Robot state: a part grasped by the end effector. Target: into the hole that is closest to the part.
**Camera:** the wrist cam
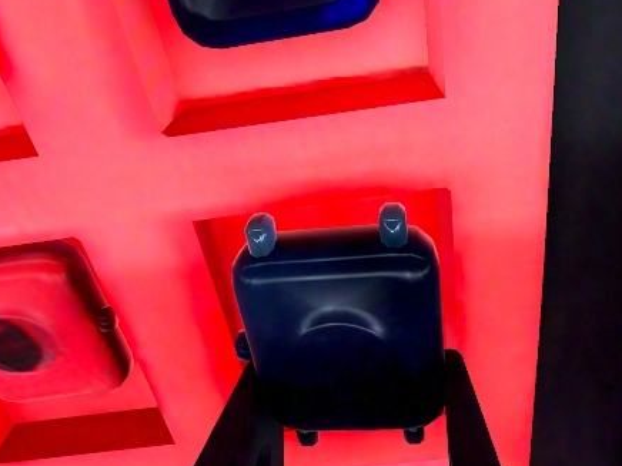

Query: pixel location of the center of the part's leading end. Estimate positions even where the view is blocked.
(347, 323)
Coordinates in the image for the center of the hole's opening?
(343, 328)
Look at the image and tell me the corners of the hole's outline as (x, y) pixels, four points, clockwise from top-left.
(190, 219), (452, 185), (461, 412), (262, 434)
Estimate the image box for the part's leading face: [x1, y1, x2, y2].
[231, 216, 446, 406]
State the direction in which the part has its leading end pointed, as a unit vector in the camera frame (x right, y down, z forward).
[0.08, -0.52, 0.85]
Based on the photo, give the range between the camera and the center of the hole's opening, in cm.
12.0 cm
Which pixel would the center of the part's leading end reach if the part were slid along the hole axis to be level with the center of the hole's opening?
(346, 285)
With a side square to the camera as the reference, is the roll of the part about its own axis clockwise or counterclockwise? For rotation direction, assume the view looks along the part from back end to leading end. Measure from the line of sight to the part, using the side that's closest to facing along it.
counterclockwise
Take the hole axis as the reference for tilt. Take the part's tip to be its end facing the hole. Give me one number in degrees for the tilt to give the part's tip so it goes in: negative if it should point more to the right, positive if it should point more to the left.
+6°
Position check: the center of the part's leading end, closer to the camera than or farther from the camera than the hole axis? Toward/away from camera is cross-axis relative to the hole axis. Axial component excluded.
closer
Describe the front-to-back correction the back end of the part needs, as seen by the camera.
Leaning away from the camera
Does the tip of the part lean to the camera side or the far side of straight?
It leans to the far side, by 2°.
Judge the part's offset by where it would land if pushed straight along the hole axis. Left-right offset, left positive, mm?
-0.9 mm
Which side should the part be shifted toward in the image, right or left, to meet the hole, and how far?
Left, 0.9 mm
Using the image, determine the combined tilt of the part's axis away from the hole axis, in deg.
6 degrees
